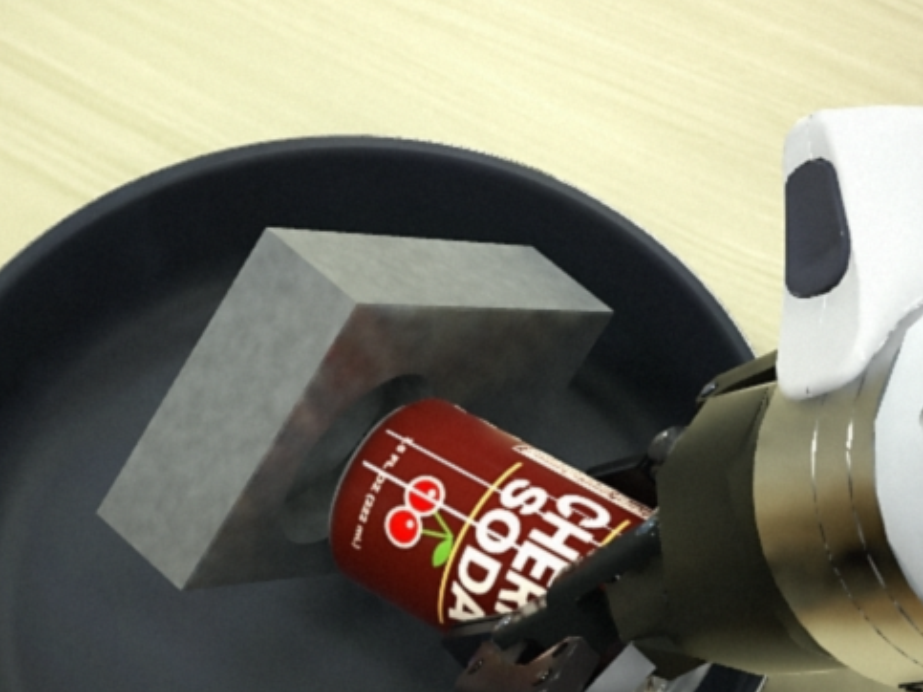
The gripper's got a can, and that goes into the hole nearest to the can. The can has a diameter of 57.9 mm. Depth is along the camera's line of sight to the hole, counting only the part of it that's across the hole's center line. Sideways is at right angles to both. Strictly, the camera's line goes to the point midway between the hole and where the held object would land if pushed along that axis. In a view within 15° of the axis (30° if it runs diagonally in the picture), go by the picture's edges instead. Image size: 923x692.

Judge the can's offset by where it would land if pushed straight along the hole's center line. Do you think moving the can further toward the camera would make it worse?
No
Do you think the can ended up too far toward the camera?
No
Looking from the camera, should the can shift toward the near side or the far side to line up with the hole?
Near side
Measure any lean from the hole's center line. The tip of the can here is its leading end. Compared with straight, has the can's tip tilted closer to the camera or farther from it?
Farther from the camera.
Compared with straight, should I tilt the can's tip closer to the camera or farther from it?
Closer to the camera.
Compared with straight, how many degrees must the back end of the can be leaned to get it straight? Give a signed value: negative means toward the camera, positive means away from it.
+5°
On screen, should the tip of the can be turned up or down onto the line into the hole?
up
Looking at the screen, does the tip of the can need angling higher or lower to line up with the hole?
Higher
